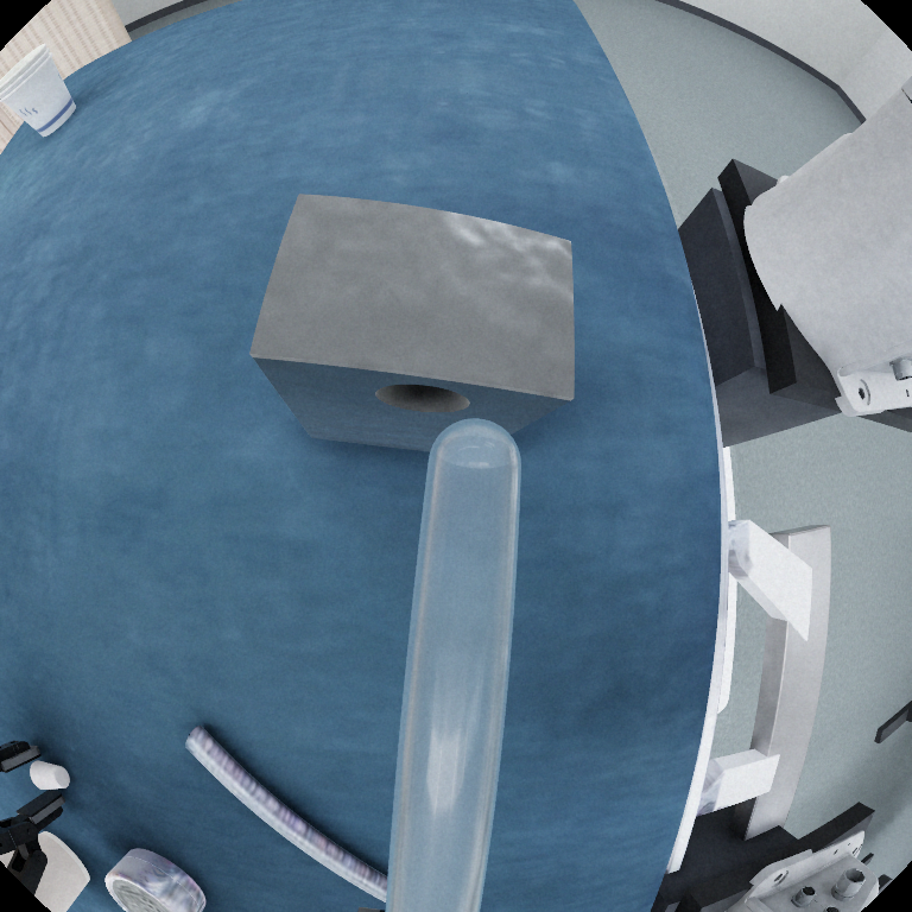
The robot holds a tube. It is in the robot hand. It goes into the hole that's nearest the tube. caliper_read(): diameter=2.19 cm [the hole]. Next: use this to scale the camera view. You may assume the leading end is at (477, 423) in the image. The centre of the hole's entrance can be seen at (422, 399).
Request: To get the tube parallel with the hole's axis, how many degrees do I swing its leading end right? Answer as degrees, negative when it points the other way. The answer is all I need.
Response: -0.7
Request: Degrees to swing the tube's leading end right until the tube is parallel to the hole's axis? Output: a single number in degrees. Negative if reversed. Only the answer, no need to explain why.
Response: -0.7
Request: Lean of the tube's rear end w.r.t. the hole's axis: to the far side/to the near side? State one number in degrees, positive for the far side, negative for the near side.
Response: -13.3
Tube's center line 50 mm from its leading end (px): (459, 644)
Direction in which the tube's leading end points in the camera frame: [0.09, -0.92, 0.38]
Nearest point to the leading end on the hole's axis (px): (420, 415)
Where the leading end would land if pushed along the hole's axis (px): (479, 408)
